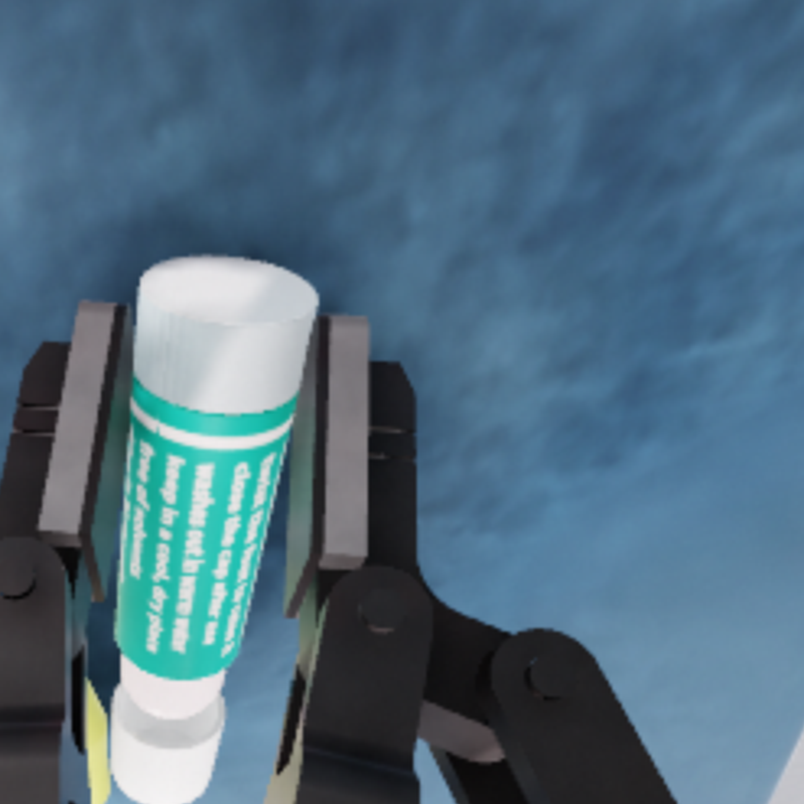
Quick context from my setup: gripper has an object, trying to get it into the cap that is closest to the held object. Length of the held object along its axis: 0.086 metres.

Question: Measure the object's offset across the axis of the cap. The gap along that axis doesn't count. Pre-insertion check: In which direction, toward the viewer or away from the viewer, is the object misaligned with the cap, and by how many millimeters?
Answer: Toward the viewer, 1.9 mm
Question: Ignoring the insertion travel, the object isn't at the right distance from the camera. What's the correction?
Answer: Move it farther from the camera.
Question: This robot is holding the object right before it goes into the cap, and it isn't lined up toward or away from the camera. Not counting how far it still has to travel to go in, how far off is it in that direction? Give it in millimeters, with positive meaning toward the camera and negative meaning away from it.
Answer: +1.9 mm
